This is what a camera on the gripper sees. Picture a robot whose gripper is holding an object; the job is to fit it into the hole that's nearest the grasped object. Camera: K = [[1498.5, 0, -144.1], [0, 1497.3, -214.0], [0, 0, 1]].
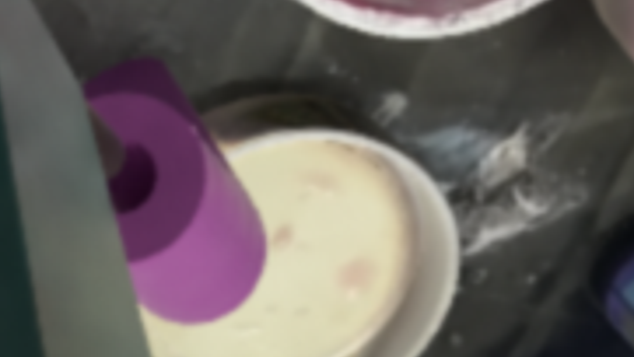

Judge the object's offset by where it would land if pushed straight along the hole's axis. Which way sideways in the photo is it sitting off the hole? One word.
right
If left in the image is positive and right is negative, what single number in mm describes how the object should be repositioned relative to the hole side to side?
+1.3 mm
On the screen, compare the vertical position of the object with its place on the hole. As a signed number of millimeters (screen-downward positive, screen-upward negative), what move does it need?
-1.4 mm
